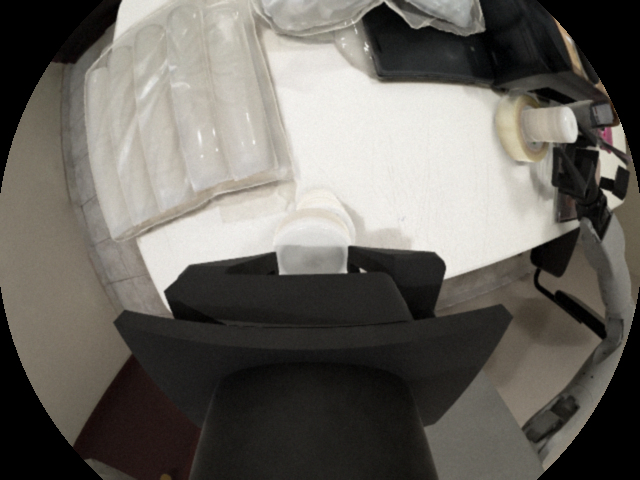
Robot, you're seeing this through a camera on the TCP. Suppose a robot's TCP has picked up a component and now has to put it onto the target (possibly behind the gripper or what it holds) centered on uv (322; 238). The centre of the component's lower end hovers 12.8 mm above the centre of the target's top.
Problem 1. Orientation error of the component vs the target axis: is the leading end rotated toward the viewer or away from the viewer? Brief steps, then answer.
If it were straight, the component would be seen about 19° from end-on
It's seen about 34° from end-on
Its tail end leans 34 - 19 = 15° away from the viewer, so its leading end points toward the viewer
Final answer: Toward
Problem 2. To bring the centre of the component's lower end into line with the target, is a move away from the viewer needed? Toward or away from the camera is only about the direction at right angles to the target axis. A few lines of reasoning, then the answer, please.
Leading end at [312, 241], target at [322, 238]
Gap along the axis ≈ 12.8 mm
Pushed straight on, it lands at [312, 236]
Its miss has a component of 3.6 px toward the viewer
Scale that way ≈ 1.24 px/mm
Offset = 3.6 / 1.24 = 2.9 mm
Final answer: Yes
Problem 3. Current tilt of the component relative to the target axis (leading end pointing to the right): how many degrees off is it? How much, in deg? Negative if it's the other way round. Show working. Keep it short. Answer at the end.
Leading end at [312, 241]
20 mm back along its center line: [312, 259]
If it were straight, that would be at [312, 252]
The difference has a component of 0.6 px to the left
At about 1.58 px/mm, that's 0.6 / 1.58 = 0.4 mm
Its tail end leans asin(0.4 / 20) = 1° that way, so its leading end points to the right
Final answer: +1
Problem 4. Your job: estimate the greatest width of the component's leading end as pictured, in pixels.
75
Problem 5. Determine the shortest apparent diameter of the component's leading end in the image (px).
62
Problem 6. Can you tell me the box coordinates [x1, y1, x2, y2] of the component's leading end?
[274, 207, 349, 269]
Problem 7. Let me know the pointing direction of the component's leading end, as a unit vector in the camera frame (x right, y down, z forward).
[-0.03, -0.56, 0.83]
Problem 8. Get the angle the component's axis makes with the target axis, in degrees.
15
